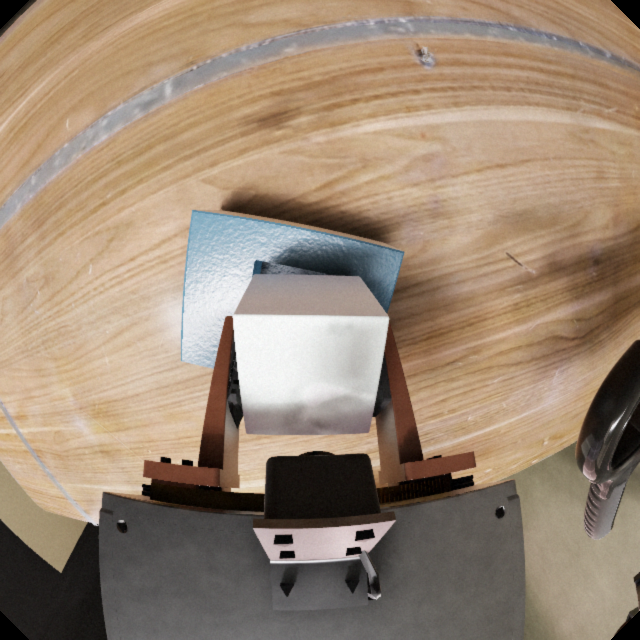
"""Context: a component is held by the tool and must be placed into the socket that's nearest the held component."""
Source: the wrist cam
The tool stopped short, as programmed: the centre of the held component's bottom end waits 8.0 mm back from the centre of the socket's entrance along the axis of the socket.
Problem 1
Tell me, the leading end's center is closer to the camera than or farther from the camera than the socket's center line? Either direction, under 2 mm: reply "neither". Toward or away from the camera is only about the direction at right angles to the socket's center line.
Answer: neither

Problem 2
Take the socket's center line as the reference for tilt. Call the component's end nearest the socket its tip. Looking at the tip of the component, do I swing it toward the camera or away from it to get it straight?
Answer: Away

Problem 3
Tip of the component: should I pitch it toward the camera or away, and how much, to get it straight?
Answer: Away, 3°

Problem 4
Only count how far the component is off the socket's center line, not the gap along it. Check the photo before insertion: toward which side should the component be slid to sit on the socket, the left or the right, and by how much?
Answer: The left, 5 mm

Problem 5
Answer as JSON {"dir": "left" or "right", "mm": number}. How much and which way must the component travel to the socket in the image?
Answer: {"dir": "left", "mm": 5}

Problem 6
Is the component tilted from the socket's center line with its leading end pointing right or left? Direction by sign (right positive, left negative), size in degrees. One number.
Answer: -3

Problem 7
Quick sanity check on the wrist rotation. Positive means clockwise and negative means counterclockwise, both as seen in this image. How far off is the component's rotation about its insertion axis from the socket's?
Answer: -10°

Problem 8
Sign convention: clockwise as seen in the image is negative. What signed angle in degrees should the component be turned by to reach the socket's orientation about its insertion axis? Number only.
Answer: -10

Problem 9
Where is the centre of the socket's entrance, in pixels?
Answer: (297, 321)

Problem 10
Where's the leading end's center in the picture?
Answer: (305, 325)

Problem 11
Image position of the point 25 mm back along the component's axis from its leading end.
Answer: (307, 349)

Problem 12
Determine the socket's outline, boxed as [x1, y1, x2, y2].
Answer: [241, 259, 359, 375]

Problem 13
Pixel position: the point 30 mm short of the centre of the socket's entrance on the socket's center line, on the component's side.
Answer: (293, 345)

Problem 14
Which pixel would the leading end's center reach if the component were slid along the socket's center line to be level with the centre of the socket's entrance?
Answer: (306, 320)
